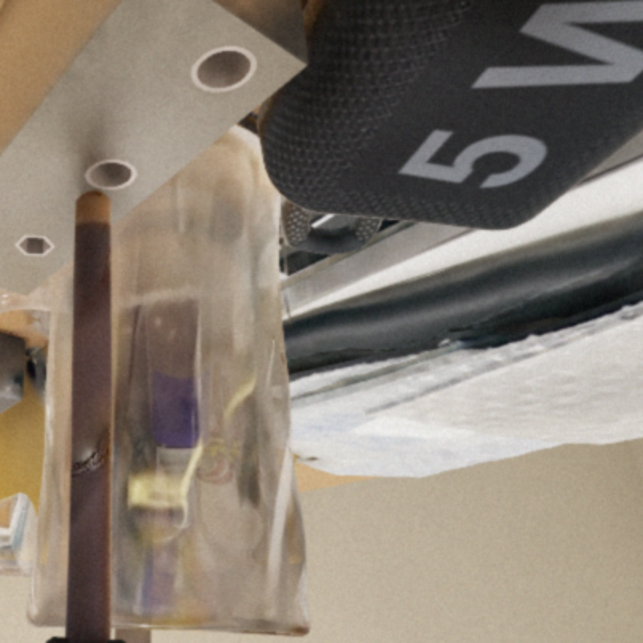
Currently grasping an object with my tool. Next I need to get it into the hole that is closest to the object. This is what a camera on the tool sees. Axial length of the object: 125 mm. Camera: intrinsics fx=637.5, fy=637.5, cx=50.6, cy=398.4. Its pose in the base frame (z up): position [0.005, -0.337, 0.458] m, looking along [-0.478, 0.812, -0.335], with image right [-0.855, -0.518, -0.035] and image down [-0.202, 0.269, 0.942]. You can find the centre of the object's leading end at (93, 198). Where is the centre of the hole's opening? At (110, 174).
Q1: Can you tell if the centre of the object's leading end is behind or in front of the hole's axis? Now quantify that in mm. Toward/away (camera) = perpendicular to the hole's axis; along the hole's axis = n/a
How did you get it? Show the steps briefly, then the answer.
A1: Leading end at (93, 198), hole at (110, 174)
Gap along the axis ≈ 1.9 mm
Pushed straight in, it lands at (93, 191)
Its miss has a component of 16.1 px away from the viewer
Scale that way ≈ 2.97 px/mm
Offset = 16.1 / 2.97 = 5.4 mm
So: 5.4 mm behind
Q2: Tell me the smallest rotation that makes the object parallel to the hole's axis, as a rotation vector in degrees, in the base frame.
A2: [-3, -2, 0]
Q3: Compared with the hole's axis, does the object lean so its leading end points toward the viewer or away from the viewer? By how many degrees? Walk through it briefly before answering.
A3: If it were straight, the object would be seen about 53° from end-on
It's seen about 50° from end-on
Its rear end leans 53 - 50 = 3° toward the viewer, so its leading end points away from the viewer
So: 3° away
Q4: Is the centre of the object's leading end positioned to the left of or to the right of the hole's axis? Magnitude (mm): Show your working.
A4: Leading end at (93, 198), hole at (110, 174)
Gap along the axis ≈ 1.9 mm
Pushed straight in, it lands at (93, 191)
Its miss has a component of 17.3 px to the left
Scale that way ≈ 4.55 px/mm
Offset = 17.3 / 4.55 = 3.8 mm
So: 3.8 mm left
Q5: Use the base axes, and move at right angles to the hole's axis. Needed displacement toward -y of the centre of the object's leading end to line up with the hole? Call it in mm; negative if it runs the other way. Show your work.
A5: Move to the right ≈ 3.8 mm, along [-0.82, -0.58, 0.00]
Move away from the viewer ≈ -5.4 mm, along [-0.58, 0.82, 0.00]
y: 3.8 × -0.58 + -5.4 × 0.82 = -6.6 mm
So: +6.6
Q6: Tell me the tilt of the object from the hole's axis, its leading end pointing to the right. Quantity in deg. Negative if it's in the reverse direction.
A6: 0
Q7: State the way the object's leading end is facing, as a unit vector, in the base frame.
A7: [-0.03, 0.05, -1.00]
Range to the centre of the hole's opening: 14.7 cm
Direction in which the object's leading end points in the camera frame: [0.04, -0.92, 0.39]
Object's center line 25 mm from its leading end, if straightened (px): (91, 297)
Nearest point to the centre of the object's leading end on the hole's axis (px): (110, 182)
